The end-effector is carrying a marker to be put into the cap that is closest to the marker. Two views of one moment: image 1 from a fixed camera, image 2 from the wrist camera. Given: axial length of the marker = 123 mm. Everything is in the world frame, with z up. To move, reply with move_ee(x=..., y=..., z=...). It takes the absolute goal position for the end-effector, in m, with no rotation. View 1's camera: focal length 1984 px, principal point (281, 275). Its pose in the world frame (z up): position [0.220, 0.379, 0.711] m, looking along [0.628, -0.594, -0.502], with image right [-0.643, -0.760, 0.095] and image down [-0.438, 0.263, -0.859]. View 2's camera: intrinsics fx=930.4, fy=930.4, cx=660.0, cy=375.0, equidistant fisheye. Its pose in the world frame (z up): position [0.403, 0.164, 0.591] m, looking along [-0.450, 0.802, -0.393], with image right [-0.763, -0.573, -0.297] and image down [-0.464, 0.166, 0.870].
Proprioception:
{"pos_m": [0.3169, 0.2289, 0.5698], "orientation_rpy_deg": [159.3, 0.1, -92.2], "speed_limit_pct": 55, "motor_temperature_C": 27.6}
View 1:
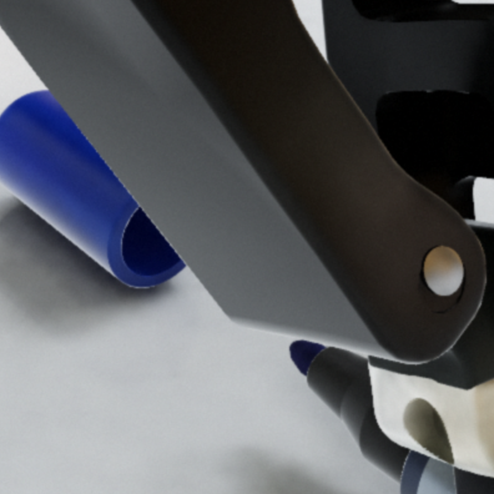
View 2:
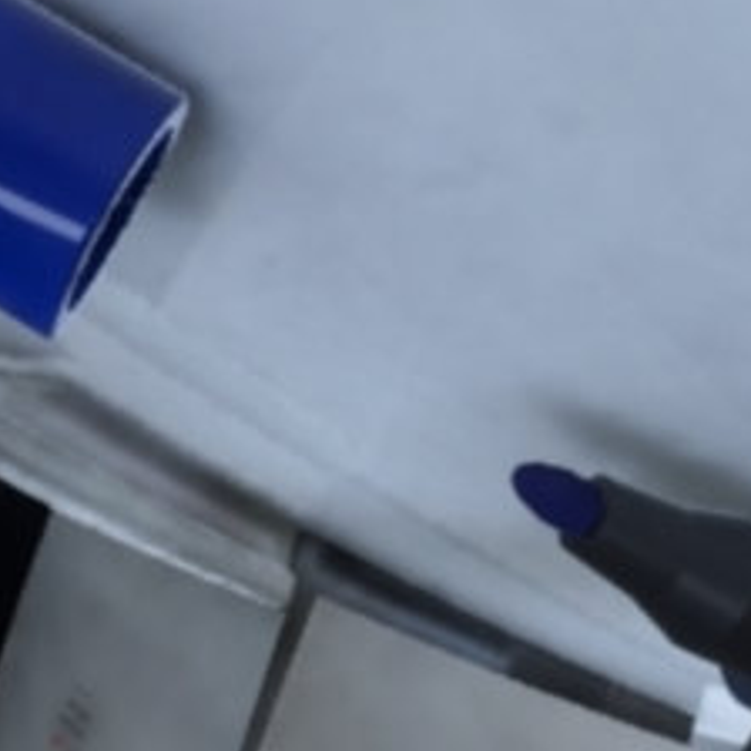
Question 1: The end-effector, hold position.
move_ee(x=0.3169, y=0.2289, z=0.5698)
